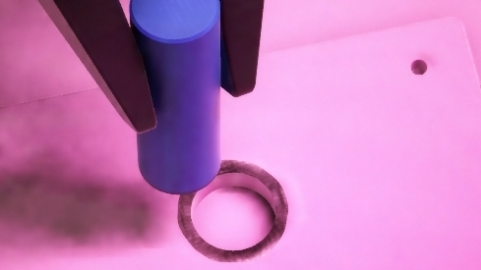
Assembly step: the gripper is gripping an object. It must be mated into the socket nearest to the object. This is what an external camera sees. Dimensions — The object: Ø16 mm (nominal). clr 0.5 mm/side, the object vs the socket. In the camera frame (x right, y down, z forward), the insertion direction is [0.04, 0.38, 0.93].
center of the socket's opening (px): x=233, y=210
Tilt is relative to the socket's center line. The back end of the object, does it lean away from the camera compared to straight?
Yes
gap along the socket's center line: 20.2 mm
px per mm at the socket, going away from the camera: 4.6
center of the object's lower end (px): x=179, y=161
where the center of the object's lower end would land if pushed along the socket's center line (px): x=183, y=200
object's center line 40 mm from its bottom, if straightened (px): x=169, y=75
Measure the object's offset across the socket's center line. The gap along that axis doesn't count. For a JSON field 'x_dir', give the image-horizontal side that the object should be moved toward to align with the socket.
right
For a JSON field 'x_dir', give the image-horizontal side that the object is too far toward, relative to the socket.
left
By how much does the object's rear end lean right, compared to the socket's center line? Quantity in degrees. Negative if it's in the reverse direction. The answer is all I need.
+2
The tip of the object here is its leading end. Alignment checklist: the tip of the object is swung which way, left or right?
left
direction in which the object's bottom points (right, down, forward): [0.02, 0.55, 0.84]
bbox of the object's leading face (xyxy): [138, 127, 220, 196]
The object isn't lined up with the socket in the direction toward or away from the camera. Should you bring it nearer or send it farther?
Nearer
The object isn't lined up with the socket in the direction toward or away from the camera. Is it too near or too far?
Too far
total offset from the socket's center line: 10.2 mm
